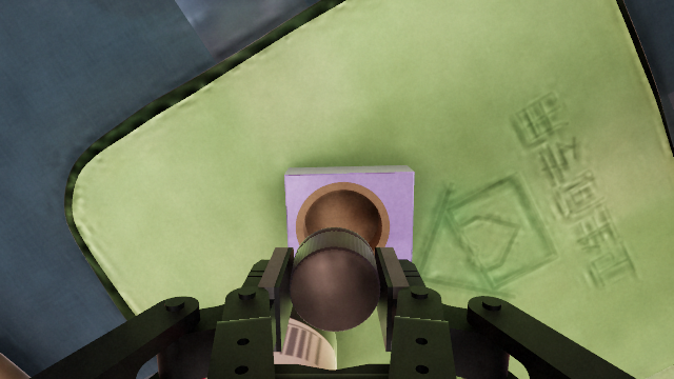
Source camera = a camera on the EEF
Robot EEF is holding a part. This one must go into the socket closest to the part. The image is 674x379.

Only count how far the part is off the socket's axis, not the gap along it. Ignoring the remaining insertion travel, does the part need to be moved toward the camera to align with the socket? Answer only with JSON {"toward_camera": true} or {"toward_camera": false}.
{"toward_camera": true}
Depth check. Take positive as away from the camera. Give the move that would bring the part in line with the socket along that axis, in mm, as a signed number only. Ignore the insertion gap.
-3.9
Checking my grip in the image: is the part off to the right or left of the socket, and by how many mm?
Left, 4.8 mm
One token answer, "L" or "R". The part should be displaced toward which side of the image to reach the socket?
R
